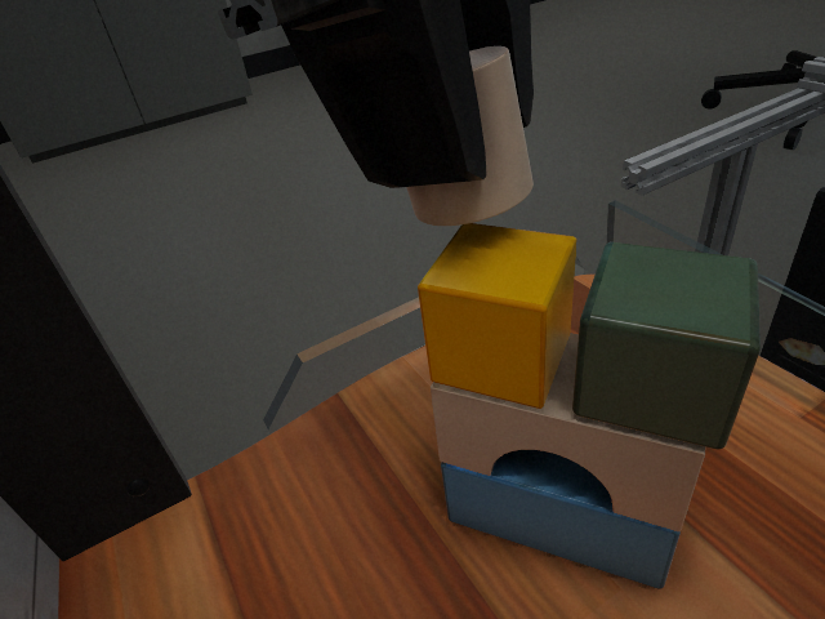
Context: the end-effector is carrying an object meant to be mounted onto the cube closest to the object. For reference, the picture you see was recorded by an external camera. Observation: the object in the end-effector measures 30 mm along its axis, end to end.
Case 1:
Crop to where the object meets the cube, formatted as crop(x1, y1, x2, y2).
crop(340, 80, 680, 420)
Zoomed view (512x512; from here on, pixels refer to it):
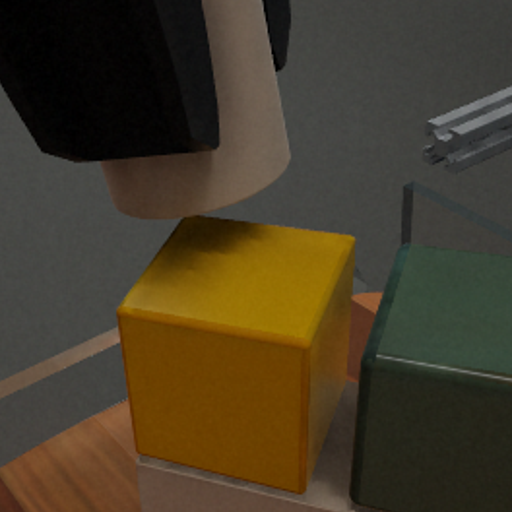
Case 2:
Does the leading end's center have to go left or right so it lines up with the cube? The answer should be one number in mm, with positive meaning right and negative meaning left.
5.4
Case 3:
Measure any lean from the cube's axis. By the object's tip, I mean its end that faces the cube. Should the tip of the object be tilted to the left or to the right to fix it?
The tip should be tilted to the left.
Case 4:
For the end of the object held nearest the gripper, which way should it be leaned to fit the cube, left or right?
right
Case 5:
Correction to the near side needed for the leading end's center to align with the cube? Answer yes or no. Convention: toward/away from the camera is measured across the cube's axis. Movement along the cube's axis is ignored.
yes
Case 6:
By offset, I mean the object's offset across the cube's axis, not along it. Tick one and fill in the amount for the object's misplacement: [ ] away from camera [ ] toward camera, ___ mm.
Away from camera, 17.1 mm
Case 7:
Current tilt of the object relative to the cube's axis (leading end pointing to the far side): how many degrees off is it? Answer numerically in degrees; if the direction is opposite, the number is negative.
-5
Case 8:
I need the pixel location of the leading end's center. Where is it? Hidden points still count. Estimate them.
[199, 177]
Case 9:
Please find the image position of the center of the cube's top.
[239, 268]
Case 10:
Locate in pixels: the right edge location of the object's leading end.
[290, 156]
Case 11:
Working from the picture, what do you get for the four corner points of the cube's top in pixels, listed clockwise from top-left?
[184, 211], [358, 232], [309, 342], [112, 307]
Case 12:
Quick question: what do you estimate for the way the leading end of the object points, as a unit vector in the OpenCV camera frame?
[0.28, 0.81, 0.51]
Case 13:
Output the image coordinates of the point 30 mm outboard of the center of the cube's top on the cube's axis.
[233, 65]
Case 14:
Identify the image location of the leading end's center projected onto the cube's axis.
[238, 230]
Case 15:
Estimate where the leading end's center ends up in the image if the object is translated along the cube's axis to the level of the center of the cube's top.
[201, 213]
